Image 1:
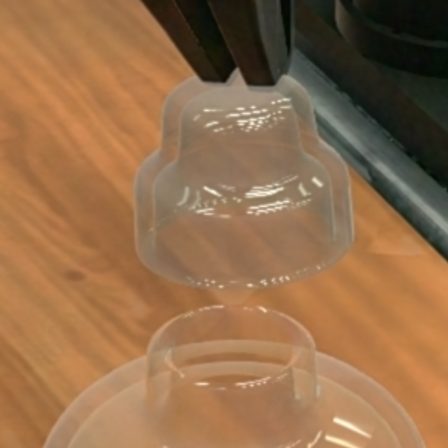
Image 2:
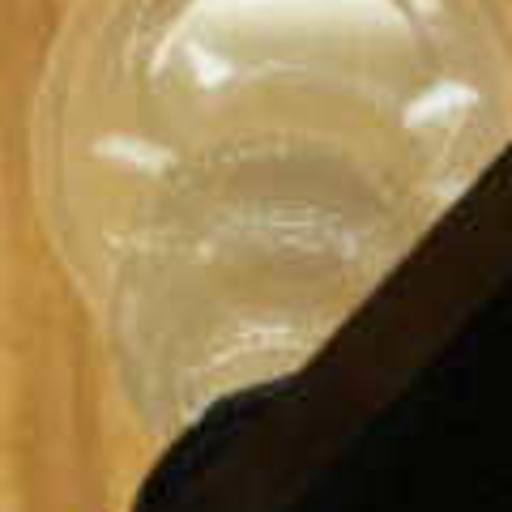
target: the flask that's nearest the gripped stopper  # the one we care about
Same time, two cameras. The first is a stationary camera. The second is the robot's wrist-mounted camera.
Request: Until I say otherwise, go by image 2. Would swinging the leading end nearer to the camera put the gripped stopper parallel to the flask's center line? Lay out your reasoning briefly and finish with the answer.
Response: Leading end at [279, 284]
20 mm back along its center line: [278, 371]
If it were straight, that would be at [280, 352]
The difference has a component of 19.6 px further from the camera
At about 8.58 px/mm, that's 19.6 / 8.58 = 2.3 mm
Its back end leans asin(2.3 / 20) = 7° that way, so its leading end points nearer to the camera
Answer: no
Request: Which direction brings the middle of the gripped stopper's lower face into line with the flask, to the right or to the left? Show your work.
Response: Leading end at [279, 284], flask at [300, 229]
Gap along the axis ≈ 20.9 mm
Pushed straight on, it lands at [278, 224]
Its miss has a component of 22.1 px to the left
Scale that way ≈ 7.88 px/mm
Offset = 22.1 / 7.88 = 2.8 mm
Answer: right
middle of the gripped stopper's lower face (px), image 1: [245, 244]
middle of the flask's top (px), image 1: [231, 343]
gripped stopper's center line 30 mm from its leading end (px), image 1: [235, 88]
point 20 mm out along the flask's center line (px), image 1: [229, 250]
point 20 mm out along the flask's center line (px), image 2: [303, 286]
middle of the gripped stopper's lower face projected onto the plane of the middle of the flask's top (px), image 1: [246, 341]
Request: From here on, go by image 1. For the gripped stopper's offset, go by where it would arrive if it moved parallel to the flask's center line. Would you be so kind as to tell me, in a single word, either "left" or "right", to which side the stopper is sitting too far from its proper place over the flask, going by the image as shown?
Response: right
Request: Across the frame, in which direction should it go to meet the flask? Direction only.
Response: left
